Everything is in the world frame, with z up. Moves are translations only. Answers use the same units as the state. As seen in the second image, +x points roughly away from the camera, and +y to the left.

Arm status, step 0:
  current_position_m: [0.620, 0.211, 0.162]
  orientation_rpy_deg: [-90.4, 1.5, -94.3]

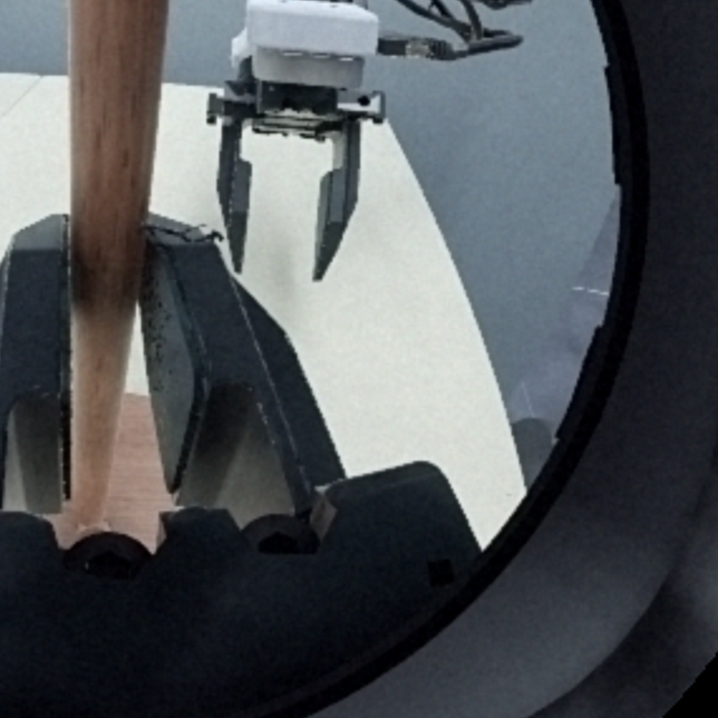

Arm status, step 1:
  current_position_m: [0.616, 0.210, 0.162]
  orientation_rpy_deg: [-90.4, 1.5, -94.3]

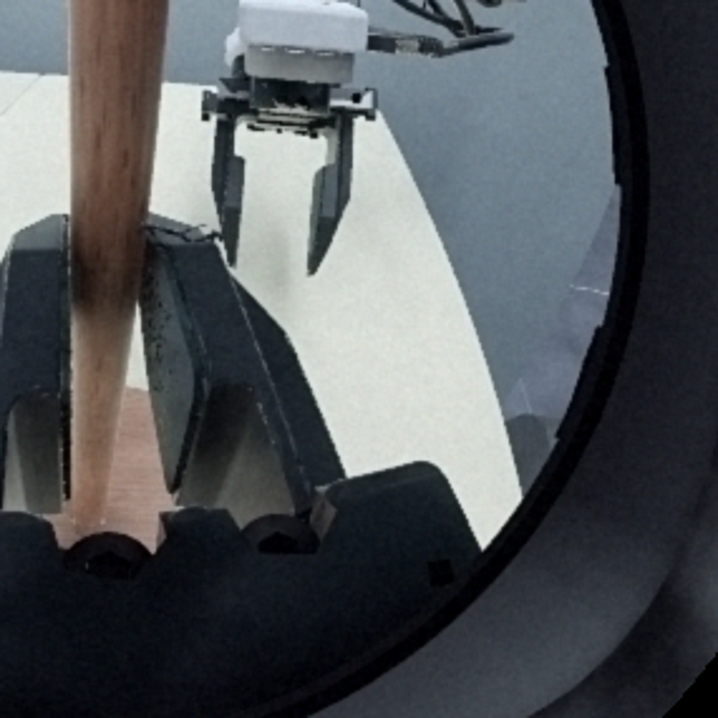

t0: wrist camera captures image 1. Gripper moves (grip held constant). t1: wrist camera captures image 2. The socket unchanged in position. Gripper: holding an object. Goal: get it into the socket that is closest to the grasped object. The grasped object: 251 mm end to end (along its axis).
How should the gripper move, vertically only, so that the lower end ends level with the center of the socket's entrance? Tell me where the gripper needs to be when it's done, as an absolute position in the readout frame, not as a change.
[0.616, 0.210, 0.158]

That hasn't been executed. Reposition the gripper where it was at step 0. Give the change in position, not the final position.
[0.004, 0.001, 0.000]

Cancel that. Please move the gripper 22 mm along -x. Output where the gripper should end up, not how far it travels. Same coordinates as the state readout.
[0.594, 0.210, 0.162]
